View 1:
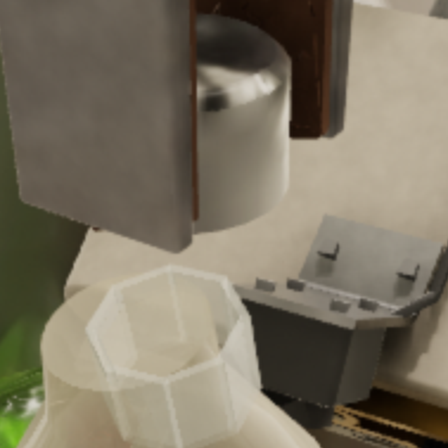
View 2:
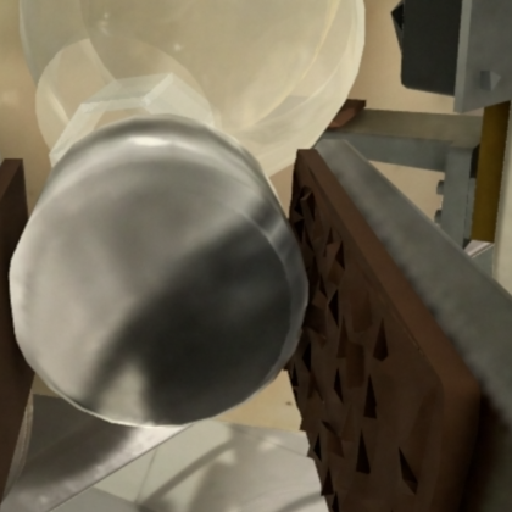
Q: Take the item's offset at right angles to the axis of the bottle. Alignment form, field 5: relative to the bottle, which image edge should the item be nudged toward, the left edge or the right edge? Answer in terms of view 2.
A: Left edge
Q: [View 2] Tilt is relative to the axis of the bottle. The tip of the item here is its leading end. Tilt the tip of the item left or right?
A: Right
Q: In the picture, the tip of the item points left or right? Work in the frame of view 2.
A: left
